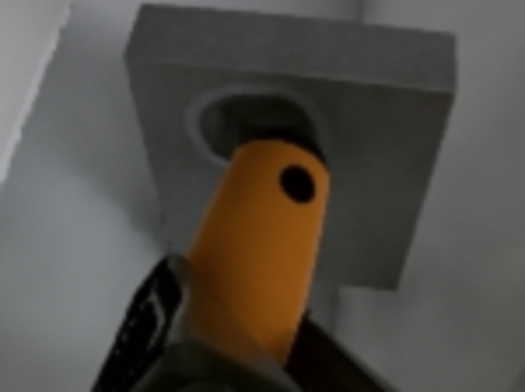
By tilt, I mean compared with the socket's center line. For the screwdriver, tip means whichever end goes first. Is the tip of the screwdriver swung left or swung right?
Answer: It's swung right.

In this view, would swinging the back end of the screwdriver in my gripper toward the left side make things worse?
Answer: Yes

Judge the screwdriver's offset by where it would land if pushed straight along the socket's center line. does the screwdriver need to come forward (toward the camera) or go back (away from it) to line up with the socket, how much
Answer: back, 2.8 mm

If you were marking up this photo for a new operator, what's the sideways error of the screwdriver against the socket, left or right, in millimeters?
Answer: Right, 7.6 mm

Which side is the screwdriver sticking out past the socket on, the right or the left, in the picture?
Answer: right

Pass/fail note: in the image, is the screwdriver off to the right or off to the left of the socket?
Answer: Off to the right
